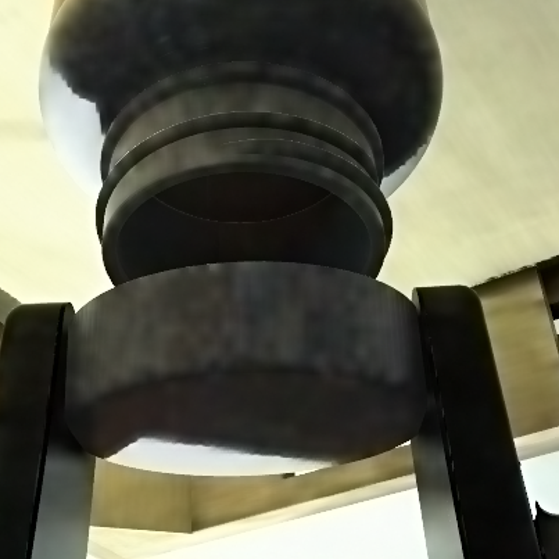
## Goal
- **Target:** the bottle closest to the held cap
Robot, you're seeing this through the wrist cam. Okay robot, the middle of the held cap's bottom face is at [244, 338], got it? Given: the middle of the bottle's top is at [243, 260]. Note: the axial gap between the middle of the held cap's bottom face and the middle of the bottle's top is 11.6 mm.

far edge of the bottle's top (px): [245, 339]
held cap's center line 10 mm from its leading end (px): [247, 422]
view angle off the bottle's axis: 52.0 degrees
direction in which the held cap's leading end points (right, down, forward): [-0.03, -0.88, 0.48]
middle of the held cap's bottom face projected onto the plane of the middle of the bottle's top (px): [243, 258]
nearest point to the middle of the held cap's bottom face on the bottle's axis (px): [245, 339]

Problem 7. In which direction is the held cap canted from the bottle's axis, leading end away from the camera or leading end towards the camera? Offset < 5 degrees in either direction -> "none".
towards

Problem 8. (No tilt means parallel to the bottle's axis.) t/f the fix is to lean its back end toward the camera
true

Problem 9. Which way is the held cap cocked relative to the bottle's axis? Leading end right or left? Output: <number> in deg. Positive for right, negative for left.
-1.1

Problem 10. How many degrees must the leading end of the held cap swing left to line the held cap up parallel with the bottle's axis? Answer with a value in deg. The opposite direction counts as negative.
-1.1

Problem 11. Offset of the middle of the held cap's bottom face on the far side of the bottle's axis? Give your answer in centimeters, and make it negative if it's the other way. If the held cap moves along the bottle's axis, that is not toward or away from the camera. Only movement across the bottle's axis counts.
-0.03

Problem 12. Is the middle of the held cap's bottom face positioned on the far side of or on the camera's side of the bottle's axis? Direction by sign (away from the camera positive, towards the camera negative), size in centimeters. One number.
-0.03
